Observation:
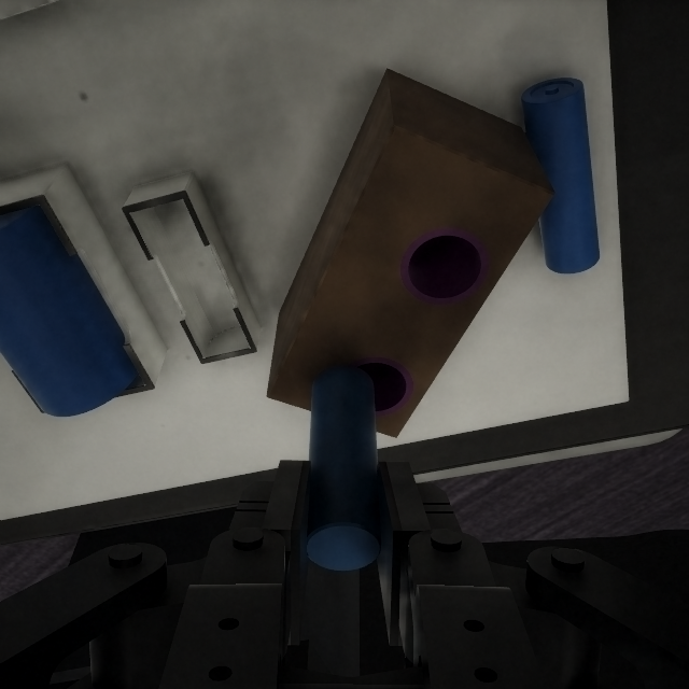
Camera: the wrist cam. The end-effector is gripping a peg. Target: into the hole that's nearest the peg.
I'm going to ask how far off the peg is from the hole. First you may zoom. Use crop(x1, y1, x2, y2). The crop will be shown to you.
crop(200, 280, 490, 570)
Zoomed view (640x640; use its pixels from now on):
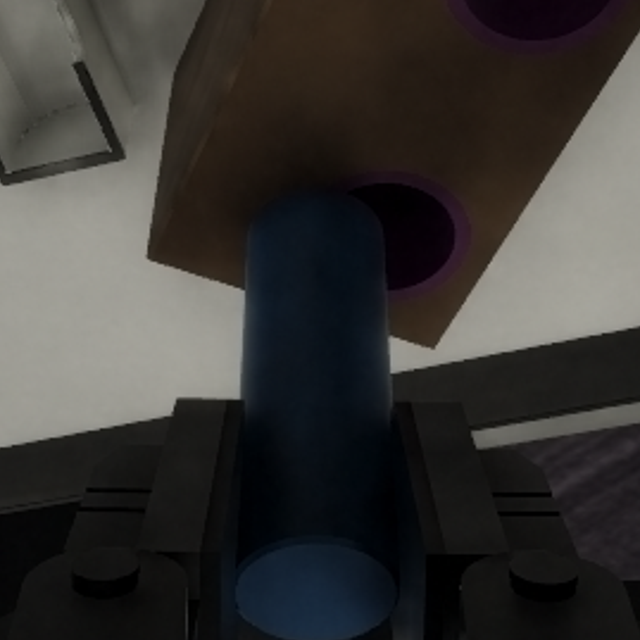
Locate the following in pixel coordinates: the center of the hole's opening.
[384, 238]
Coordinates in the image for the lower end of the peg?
[315, 237]
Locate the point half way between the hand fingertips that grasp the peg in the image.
[316, 519]
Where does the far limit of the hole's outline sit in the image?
[384, 290]
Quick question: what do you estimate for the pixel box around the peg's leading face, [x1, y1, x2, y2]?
[247, 184, 383, 287]
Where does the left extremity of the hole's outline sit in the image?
[313, 238]
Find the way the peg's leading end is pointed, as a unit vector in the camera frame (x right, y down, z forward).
[-0.01, -0.61, 0.79]
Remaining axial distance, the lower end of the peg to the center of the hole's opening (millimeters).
2 mm
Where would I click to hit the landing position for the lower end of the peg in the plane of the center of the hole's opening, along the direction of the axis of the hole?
[315, 226]
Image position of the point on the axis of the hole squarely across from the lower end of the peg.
[385, 249]
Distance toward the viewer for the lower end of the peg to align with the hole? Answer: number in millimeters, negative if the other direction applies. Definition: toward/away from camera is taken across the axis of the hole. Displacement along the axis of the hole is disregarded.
-2
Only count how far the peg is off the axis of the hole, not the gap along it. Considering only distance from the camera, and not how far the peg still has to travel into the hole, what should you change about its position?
Move it farther from the camera
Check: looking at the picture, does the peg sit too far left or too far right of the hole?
Too far left
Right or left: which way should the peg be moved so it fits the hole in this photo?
right
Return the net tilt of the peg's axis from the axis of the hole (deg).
1.2 deg
